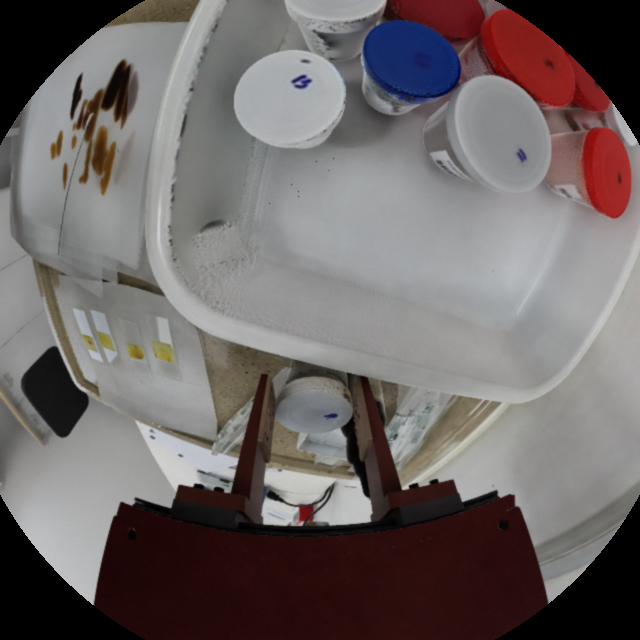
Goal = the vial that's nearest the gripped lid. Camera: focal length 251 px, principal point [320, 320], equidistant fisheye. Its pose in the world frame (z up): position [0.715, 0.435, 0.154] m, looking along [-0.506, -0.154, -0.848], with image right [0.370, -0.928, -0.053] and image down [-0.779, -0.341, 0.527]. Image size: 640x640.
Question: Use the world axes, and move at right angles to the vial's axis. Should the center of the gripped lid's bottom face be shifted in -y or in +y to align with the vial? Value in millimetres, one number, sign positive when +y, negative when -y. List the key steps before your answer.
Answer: Move right ≈ 0.8 mm, along [0.30, -0.95, 0.00]
Move away from the camera ≈ 3.7 mm, along [-0.95, -0.30, 0.00]
y: 0.8 × -0.95 + 3.7 × -0.3 = -1.9 mm
Answer: -1.9
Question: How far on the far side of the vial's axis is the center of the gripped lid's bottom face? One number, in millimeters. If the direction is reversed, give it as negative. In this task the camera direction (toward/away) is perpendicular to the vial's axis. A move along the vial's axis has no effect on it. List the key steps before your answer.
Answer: Leading end at [313, 401], vial at [316, 393]
Gap along the axis ≈ 9.7 mm
Pushed straight on, it lands at [315, 389]
Its miss has a component of 4.0 px toward the camera
Scale that way ≈ 1.09 px/mm
Offset = 4.0 / 1.09 = 3.7 mm
Answer: -3.7
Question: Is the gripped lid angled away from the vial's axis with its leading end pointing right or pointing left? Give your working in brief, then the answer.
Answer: Leading end at [313, 401]
10 mm back along its center line: [314, 415]
If it were straight, that would be at [312, 415]
The difference has a component of 1.7 px right
At about 1.85 px/mm, that's 1.7 / 1.85 = 0.9 mm
Its tail end leans asin(0.9 / 10) = 5° that way, so its leading end points left
Answer: Left
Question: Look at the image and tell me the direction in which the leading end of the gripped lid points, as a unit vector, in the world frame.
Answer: [0.00, 0.10, -1.00]
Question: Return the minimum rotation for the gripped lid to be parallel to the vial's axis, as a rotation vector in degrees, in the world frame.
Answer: [-6, 0, 0]
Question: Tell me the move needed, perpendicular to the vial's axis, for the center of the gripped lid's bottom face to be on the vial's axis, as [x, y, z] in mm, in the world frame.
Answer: [-3.2, -1.9, 0.0]
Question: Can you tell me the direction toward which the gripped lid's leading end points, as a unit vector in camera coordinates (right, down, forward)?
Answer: [-0.04, -0.56, 0.83]
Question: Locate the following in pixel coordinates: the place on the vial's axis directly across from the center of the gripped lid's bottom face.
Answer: [314, 405]
